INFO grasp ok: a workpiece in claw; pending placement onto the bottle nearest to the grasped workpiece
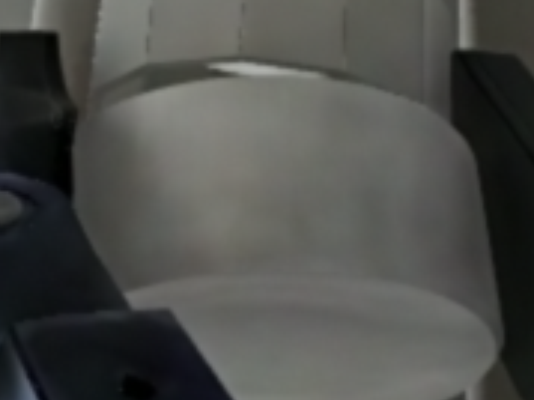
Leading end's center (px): (254, 181)
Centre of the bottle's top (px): (261, 137)
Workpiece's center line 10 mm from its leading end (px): (262, 274)
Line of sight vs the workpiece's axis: 64°
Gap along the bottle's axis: 5.0 mm
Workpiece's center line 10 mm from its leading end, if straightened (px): (248, 277)
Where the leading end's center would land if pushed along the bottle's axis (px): (257, 136)
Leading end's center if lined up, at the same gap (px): (258, 182)
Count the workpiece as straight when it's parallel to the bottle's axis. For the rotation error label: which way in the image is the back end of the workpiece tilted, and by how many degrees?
Right, 8°
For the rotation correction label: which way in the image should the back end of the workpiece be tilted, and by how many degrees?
Left, 8°
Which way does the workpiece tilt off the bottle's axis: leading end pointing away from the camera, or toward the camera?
Away
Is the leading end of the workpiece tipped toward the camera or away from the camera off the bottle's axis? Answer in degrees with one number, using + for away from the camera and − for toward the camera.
6
